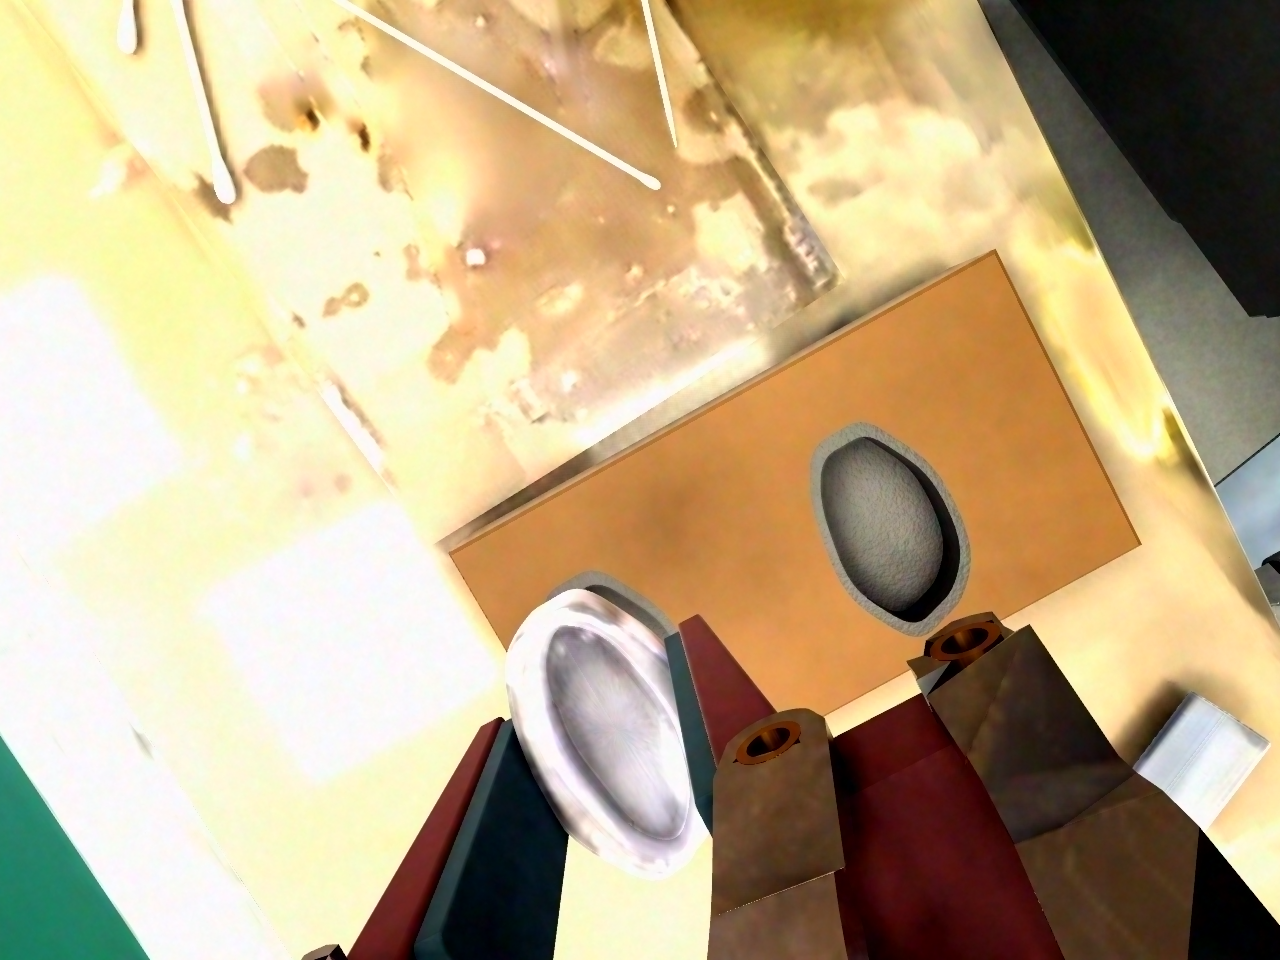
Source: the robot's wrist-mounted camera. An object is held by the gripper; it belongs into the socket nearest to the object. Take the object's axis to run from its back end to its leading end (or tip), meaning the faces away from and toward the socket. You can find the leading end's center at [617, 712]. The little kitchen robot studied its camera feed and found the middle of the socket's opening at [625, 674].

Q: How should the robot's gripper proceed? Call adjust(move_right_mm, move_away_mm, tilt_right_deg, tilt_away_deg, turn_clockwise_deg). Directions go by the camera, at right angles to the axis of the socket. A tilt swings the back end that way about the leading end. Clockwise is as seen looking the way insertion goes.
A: adjust(1.5, 13.6, 0, 2, 0)
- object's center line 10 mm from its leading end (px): [617, 733]
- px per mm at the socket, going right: 4.0

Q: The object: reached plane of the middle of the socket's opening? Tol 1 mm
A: no
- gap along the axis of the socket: 59.2 mm
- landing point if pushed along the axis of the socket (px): [619, 621]
